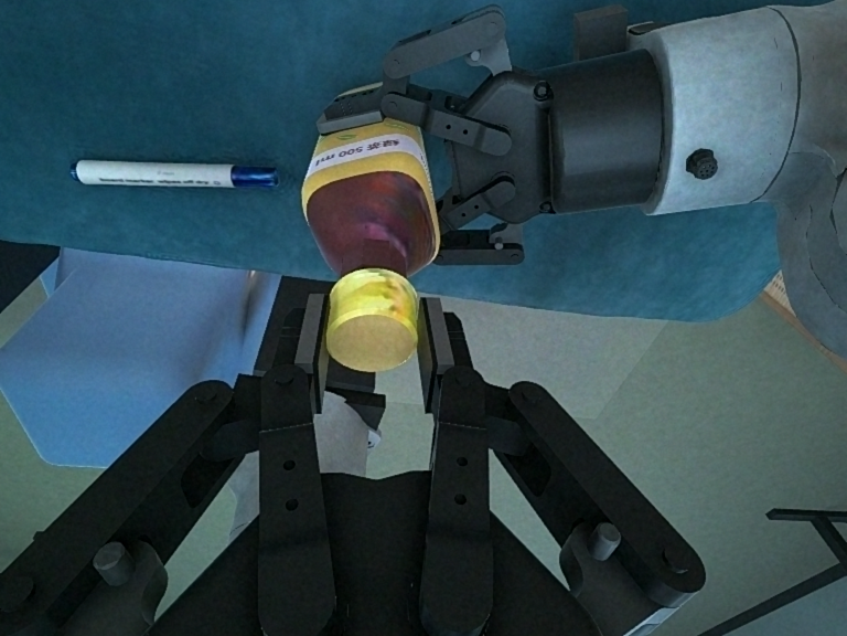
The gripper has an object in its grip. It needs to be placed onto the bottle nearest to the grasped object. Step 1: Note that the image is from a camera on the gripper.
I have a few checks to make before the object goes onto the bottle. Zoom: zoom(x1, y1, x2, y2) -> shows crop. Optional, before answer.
zoom(320, 230, 490, 400)
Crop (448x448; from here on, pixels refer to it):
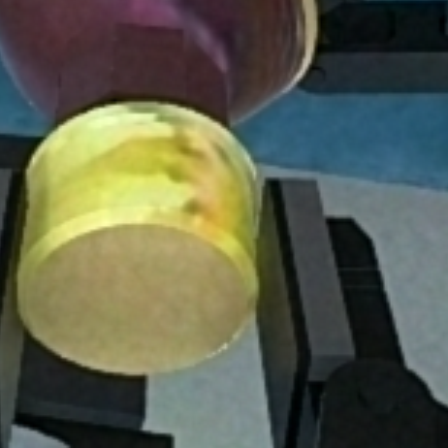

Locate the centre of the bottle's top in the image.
(140, 166)

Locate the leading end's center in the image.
(142, 193)

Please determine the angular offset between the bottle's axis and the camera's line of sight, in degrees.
37 degrees

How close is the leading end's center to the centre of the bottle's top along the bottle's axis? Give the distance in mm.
8.5 mm

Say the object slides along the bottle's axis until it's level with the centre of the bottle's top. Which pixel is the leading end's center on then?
(143, 158)
